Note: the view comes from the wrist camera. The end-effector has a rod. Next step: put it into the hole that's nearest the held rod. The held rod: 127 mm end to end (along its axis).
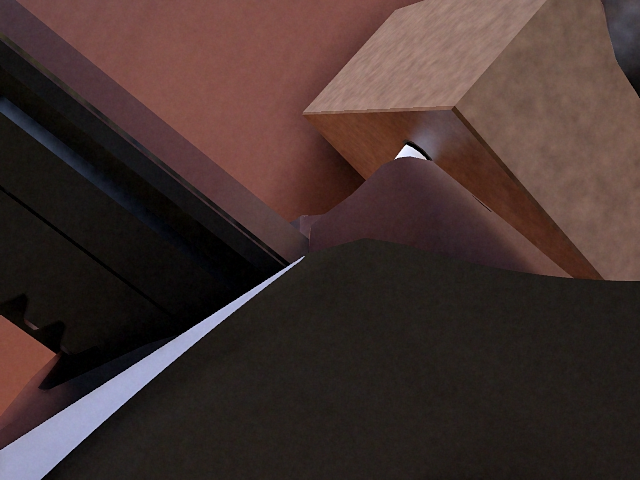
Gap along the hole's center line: 1.0 mm
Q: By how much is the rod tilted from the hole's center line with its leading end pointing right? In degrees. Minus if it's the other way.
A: -4
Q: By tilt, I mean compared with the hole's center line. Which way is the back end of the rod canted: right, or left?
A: It's canted right.
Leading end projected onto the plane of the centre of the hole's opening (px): [420, 149]
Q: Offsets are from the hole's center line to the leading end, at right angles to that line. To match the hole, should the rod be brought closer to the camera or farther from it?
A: Farther
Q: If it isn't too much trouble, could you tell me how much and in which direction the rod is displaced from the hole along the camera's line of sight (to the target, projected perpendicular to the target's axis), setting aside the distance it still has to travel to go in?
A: 2.4 mm toward the camera
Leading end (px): [416, 153]
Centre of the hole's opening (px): [418, 153]
